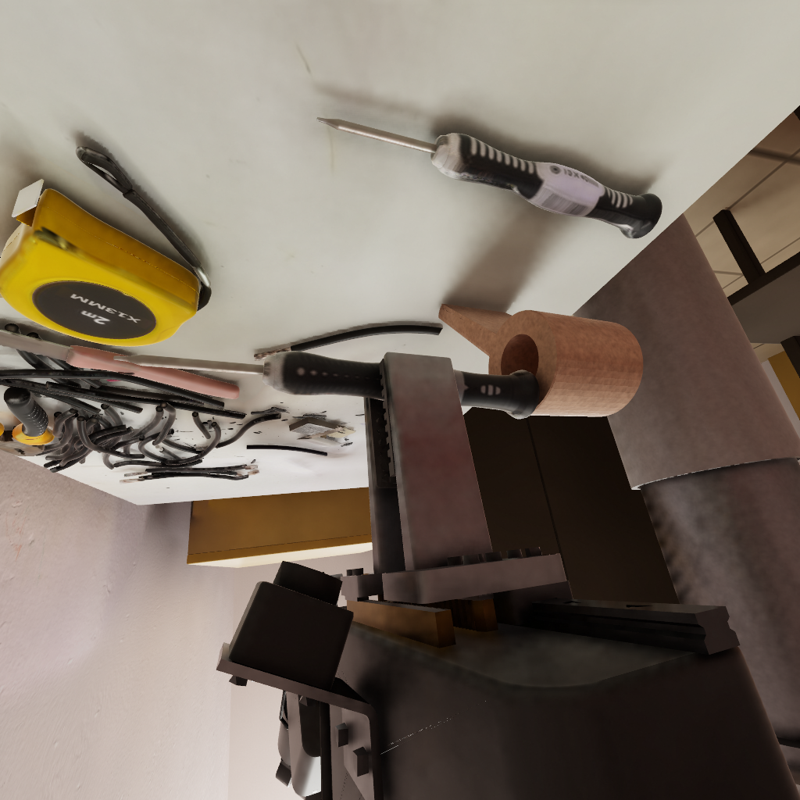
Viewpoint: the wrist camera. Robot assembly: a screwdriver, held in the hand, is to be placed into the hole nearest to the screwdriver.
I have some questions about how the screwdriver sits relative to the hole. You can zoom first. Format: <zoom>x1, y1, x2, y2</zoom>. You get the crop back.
<zoom>410, 280, 660, 530</zoom>
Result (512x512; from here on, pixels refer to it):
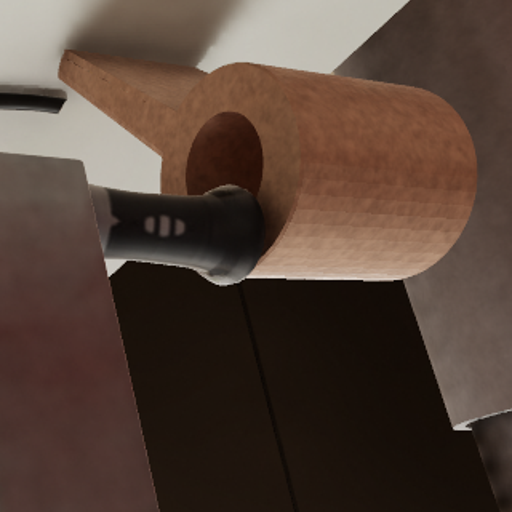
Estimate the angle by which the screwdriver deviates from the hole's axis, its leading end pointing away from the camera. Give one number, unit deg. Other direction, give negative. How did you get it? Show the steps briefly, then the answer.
If it were straight, the screwdriver would be seen about 50° from end-on
It's seen about 51° from end-on
Its back end leans 51 - 50 = 1° further from the camera, so its leading end points nearer to the camera
Answer: -1
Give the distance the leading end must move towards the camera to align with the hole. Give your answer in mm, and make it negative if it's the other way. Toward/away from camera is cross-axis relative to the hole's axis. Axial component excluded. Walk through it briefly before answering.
Leading end at [236, 236], hole at [221, 170]
Gap along the axis ≈ 0.8 mm
Pushed straight in, it lands at [239, 236]
Its miss has a component of 23.3 px nearer to the camera
Scale that way ≈ 3.29 px/mm
Offset = 23.3 / 3.29 = 7.1 mm
Answer: -7.1
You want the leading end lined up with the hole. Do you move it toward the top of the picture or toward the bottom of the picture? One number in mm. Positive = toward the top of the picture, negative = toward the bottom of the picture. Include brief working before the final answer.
Leading end at [236, 236], hole at [221, 170]
Gap along the axis ≈ 0.8 mm
Pushed straight in, it lands at [239, 236]
Its miss has a component of 64.6 px toward the bottom of the picture
Scale that way ≈ 4.96 px/mm
Offset = 64.6 / 4.96 = 13.0 mm
Answer: +13.0
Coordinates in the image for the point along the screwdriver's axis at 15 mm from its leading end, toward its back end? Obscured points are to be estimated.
[172, 229]
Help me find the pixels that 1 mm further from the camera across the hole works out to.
3.2
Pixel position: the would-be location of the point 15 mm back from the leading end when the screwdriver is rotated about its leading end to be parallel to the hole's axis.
[173, 233]
